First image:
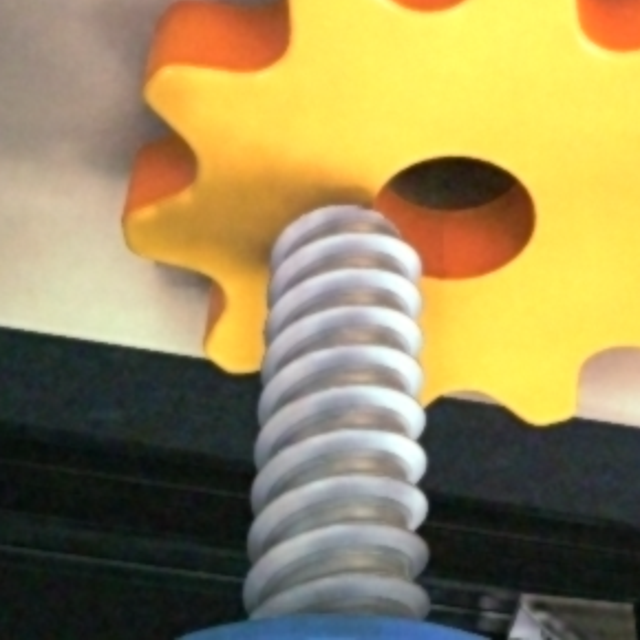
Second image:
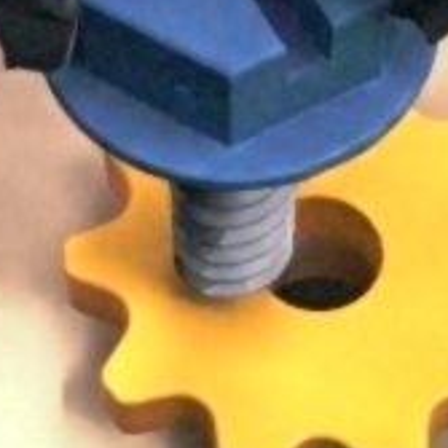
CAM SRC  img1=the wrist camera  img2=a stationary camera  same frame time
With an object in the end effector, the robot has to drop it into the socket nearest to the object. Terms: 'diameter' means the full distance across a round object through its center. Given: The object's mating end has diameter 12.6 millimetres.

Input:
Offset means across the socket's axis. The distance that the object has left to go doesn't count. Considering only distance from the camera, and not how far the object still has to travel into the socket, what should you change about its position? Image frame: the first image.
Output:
Move it closer to the camera
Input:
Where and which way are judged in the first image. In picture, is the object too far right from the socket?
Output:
No
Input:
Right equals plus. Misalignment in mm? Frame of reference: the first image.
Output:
-9.3 mm
